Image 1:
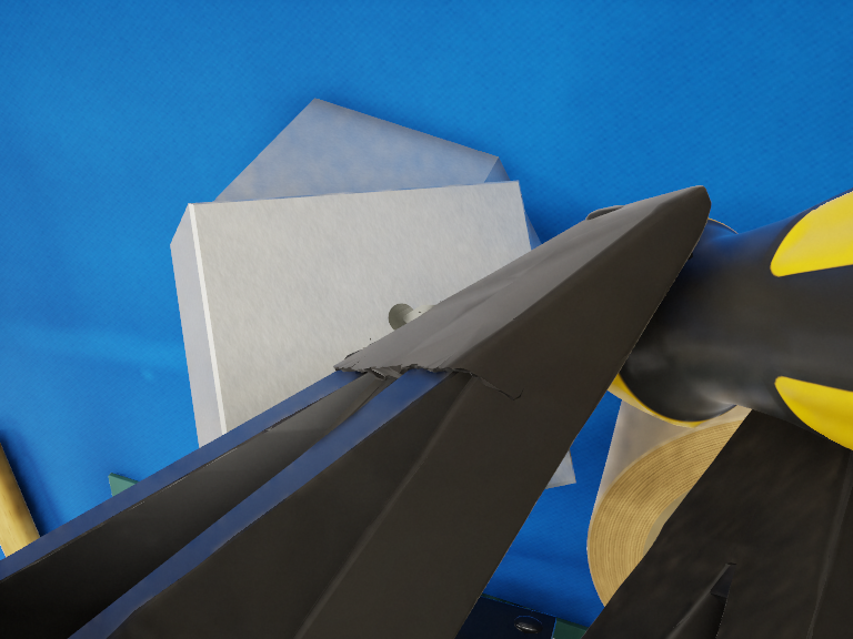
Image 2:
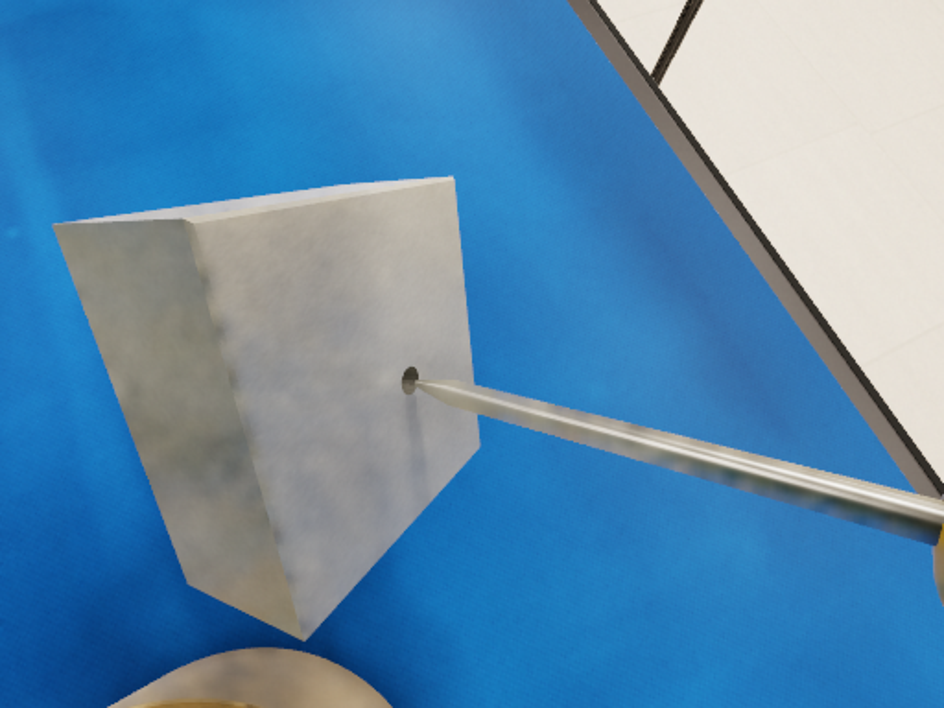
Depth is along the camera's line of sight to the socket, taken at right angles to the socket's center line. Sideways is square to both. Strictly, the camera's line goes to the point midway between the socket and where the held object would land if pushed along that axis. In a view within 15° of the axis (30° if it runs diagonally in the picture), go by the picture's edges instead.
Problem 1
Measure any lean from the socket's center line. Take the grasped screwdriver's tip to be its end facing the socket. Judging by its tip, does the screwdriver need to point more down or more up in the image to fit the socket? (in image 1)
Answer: down
